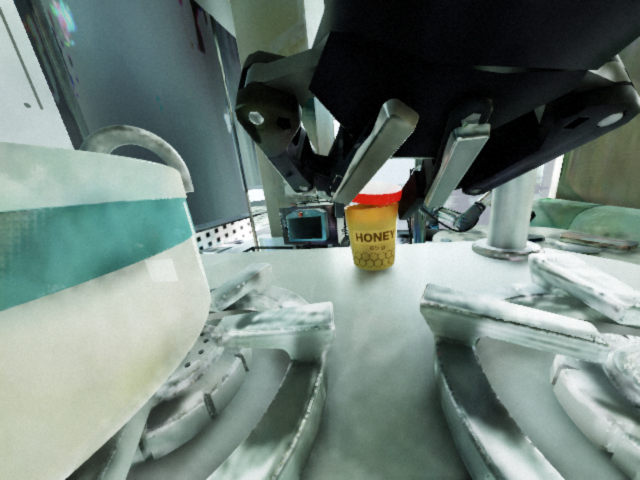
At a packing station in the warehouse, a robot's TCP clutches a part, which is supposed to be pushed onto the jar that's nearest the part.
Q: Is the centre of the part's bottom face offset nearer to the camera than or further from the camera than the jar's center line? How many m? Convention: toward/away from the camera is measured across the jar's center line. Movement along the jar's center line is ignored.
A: Unclear from this view: probably between 0.004 m nearer and 0.026 m further. I'd look again from closer, or from another side.

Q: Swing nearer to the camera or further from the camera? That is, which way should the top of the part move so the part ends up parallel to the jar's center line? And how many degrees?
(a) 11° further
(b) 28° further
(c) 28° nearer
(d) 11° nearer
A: a

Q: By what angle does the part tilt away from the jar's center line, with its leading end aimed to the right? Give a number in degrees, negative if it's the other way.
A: -8

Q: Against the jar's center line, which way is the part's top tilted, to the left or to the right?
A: Right

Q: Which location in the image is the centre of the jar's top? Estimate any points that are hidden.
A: (370, 204)

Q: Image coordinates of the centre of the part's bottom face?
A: (369, 195)

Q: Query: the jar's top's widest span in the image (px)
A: 55

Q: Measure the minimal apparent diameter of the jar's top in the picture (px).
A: 6

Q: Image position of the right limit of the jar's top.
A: (398, 202)

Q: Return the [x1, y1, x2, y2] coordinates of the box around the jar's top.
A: [343, 201, 398, 209]

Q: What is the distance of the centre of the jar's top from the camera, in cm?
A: 18.0 cm

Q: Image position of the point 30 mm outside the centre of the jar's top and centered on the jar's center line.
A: (368, 168)

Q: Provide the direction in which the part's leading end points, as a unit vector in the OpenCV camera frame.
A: [0.02, 0.89, 0.46]

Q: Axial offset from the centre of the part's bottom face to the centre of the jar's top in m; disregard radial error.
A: 0.008 m

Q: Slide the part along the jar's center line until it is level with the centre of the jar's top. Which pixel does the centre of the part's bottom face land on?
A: (370, 205)

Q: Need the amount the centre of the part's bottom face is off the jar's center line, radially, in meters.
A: 0.000
